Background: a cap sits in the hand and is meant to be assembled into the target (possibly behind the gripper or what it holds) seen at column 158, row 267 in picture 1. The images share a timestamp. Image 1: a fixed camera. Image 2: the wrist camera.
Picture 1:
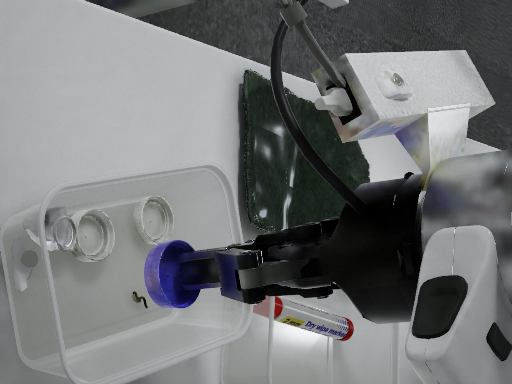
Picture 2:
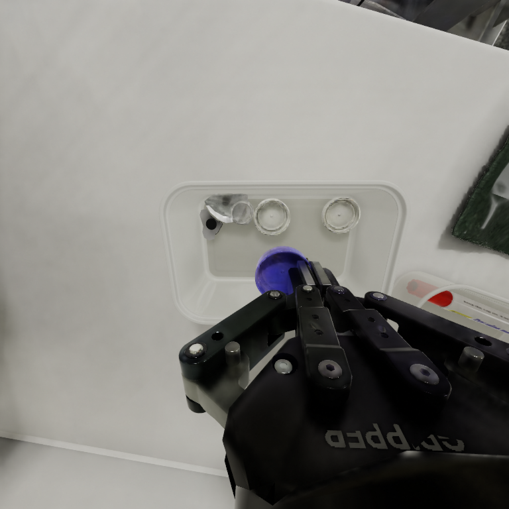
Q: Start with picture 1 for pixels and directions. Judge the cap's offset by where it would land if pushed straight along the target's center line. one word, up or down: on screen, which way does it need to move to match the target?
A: up

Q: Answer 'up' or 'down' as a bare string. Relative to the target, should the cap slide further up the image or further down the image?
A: up

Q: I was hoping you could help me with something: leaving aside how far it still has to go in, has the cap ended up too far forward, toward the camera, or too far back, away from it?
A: back

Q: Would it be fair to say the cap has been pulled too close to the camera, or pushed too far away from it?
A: pushed

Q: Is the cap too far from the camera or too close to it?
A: Too far from the camera, by 1.9 mm.
